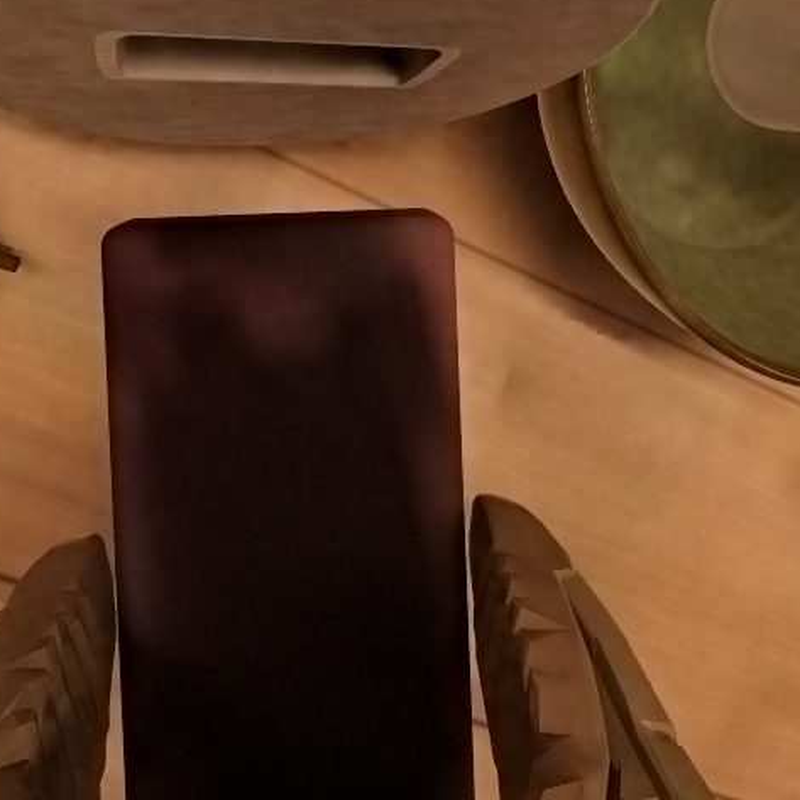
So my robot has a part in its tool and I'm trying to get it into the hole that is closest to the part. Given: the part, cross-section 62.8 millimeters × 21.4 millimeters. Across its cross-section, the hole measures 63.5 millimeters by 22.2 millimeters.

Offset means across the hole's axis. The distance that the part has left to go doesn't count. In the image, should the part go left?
No

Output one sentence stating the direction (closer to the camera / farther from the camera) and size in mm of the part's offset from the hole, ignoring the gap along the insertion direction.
The part is 1.5 mm closer to the camera.

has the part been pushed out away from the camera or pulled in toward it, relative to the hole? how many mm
pulled in toward the camera, 1.5 mm

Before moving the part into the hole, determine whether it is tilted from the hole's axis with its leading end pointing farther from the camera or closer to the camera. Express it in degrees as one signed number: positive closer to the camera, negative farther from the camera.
14.5

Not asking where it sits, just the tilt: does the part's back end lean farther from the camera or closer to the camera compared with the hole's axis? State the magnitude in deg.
14.5° farther

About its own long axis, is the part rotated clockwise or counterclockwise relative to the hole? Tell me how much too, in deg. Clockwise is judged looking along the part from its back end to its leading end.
15.4° counterclockwise

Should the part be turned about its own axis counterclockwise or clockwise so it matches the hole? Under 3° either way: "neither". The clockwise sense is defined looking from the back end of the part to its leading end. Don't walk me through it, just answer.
Clockwise

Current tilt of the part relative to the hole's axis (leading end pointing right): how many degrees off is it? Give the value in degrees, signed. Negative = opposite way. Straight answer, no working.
0.2
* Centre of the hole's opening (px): (278, 63)
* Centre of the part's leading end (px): (276, 214)
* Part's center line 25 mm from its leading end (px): (281, 346)
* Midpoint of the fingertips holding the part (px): (288, 541)
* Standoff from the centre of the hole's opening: 30.7 mm
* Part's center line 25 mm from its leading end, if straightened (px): (282, 353)
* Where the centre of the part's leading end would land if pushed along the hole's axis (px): (269, 61)
